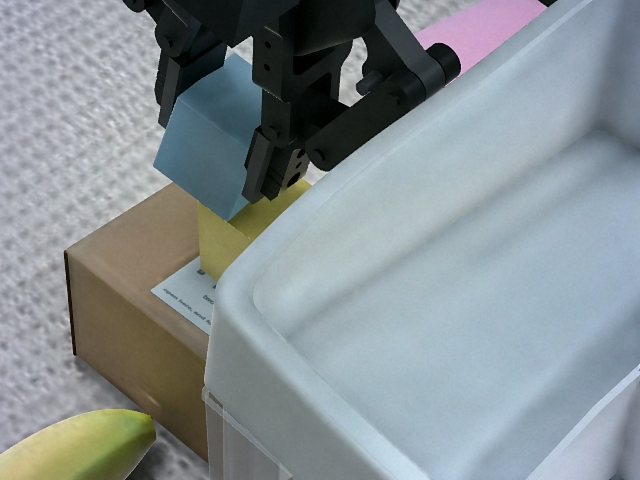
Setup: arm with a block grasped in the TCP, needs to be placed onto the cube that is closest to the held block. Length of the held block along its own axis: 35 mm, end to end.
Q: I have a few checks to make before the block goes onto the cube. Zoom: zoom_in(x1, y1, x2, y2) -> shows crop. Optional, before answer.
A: zoom_in(40, 0, 410, 370)
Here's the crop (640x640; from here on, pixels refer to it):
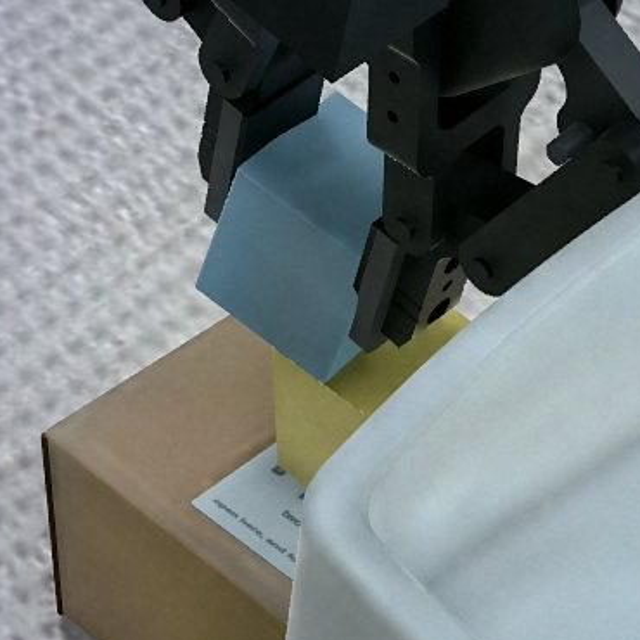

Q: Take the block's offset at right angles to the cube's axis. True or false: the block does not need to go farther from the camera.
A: True

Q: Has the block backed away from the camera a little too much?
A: Yes

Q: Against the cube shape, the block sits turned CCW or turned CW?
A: CCW

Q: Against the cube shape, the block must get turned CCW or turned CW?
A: CW

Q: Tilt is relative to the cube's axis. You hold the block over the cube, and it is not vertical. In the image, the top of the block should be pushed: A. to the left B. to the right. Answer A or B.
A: A

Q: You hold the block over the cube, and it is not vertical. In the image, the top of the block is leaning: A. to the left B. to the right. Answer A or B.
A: B

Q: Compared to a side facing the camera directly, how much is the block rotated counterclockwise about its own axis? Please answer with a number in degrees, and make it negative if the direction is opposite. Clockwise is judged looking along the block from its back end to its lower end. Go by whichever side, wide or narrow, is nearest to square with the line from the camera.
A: -20

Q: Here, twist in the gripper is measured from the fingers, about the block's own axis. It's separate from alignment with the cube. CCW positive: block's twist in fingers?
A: +7°

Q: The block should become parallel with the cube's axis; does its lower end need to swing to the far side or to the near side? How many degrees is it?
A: near side, 5 deg

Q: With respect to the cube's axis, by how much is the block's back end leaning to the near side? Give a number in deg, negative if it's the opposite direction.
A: 5

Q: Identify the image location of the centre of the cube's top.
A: [393, 348]

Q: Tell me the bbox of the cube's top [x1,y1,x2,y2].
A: [270, 265, 516, 436]

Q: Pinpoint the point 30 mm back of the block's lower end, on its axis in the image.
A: [346, 195]

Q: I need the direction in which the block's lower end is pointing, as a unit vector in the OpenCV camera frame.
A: [-0.31, 0.62, 0.72]

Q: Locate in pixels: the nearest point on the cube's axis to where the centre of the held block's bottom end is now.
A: [393, 325]

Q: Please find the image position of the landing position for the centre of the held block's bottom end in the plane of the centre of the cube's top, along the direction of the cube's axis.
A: [306, 318]
